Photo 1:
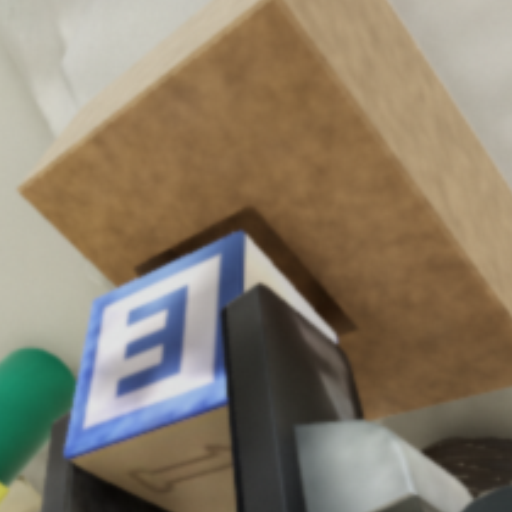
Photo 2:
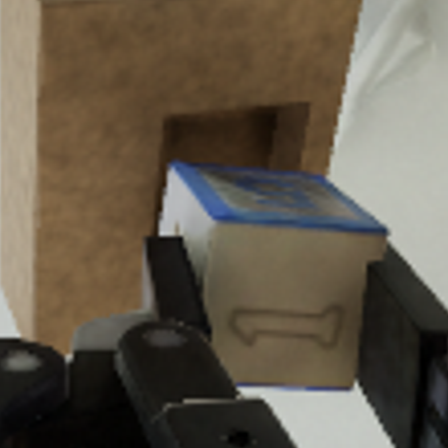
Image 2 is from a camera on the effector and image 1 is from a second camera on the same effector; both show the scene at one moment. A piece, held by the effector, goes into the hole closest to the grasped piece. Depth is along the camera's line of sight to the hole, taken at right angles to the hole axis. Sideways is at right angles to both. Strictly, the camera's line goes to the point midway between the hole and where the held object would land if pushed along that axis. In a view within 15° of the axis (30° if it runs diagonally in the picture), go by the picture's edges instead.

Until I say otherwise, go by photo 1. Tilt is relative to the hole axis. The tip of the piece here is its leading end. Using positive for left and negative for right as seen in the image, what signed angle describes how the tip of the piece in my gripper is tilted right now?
16°
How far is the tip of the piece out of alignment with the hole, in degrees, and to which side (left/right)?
16 degrees, left
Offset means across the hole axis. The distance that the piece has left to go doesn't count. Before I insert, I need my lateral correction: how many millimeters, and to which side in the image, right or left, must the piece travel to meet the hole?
3 mm, right
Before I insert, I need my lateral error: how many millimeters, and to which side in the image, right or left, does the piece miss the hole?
3 mm, left
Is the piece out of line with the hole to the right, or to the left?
left
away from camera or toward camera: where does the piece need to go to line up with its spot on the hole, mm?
away from camera, 7 mm
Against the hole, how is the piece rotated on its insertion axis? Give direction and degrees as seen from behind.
Clockwise 8°
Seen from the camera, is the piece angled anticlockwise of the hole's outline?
No
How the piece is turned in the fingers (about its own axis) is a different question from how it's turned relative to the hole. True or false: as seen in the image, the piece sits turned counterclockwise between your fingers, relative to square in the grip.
False
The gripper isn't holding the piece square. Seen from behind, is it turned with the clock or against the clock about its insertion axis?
It's turned with the clock.
